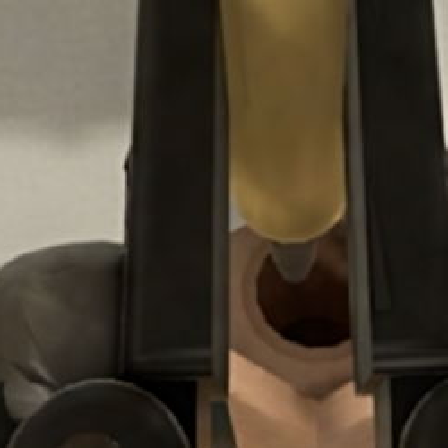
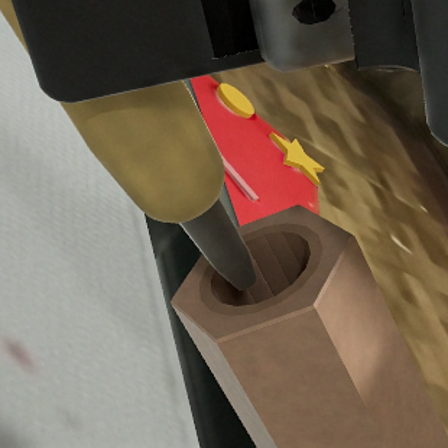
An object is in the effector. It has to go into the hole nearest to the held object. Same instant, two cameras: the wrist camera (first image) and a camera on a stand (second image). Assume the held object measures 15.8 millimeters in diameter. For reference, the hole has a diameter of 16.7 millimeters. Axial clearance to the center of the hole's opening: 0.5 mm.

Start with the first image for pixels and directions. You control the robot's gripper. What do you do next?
Tilt the object's tail end 4° towards the camera, pivoting on its leading end. Shift the object 3.1 mm right and 2.2 mm towards the camera. Then guide it straight in.
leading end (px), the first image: (294, 271)
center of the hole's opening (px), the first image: (317, 287)
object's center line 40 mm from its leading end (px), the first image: (286, 89)
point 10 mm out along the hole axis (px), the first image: (318, 256)
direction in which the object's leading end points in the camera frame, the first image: [0.01, 0.63, 0.78]
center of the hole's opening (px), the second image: (259, 267)
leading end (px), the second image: (246, 282)
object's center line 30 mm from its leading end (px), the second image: (147, 132)
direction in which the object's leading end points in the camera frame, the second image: [0.47, 0.75, 0.47]
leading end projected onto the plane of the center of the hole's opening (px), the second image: (248, 284)
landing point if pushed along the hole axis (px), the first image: (294, 273)
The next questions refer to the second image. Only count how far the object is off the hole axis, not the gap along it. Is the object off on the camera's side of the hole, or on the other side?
the camera's side
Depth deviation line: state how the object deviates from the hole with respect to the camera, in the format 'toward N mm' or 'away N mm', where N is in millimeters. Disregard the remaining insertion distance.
toward 2.5 mm
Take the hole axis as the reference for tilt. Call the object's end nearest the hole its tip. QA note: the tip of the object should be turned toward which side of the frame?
Left
